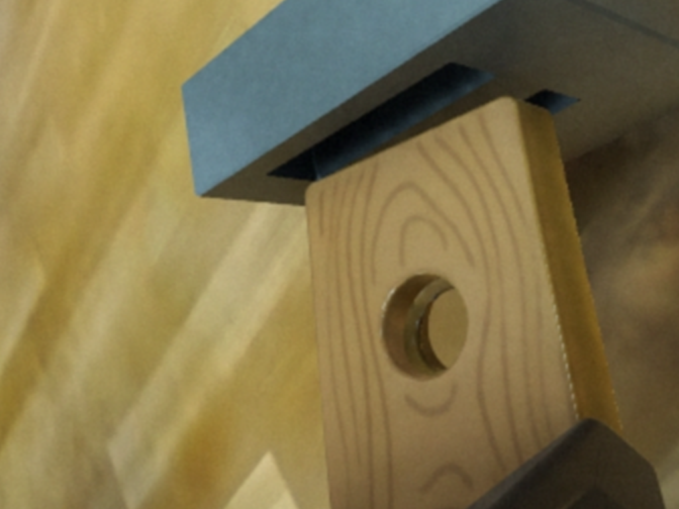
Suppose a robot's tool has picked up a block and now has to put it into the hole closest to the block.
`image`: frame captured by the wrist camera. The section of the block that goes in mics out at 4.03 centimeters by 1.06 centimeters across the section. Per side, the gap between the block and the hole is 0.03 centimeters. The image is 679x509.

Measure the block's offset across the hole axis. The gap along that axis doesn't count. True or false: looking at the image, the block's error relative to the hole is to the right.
True
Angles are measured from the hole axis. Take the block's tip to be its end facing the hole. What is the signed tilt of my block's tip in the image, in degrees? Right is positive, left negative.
4°
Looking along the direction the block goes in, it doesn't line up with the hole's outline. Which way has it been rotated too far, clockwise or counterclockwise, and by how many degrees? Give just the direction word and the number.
clockwise 4
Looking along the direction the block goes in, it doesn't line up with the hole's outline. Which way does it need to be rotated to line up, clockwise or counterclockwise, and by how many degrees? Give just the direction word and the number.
counterclockwise 4
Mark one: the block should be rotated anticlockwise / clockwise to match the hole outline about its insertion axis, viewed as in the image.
anticlockwise
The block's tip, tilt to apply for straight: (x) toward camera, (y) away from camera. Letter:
x
